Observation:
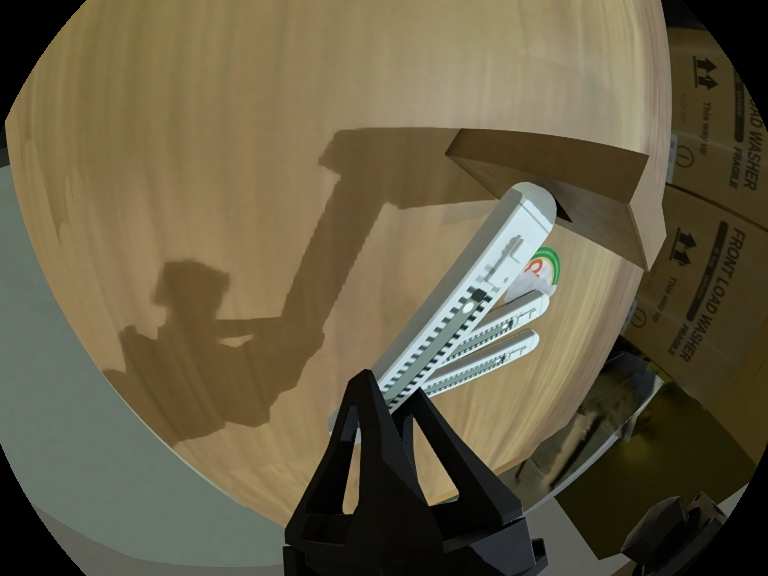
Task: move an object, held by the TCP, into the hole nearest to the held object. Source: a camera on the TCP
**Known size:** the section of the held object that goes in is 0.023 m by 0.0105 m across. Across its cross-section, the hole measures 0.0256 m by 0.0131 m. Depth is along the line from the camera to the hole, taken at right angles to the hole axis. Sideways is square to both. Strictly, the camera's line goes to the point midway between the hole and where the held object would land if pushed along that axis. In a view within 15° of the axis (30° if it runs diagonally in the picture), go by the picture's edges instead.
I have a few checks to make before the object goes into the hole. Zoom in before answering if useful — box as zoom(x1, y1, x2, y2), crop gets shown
zoom(340, 50, 720, 430)
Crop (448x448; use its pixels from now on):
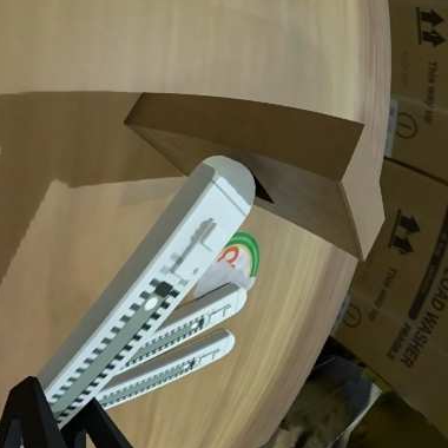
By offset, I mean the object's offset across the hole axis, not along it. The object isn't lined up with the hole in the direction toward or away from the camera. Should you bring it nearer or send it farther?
Farther
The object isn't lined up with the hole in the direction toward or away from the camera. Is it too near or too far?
Too near
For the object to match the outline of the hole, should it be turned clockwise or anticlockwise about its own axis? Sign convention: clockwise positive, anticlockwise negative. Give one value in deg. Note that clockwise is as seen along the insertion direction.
1.2
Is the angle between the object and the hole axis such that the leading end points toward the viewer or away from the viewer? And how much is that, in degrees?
Toward, 3.9 deg
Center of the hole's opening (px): (249, 181)
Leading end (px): (240, 165)
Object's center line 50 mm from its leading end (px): (145, 292)
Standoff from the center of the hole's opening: 2.4 mm
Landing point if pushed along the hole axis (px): (244, 159)
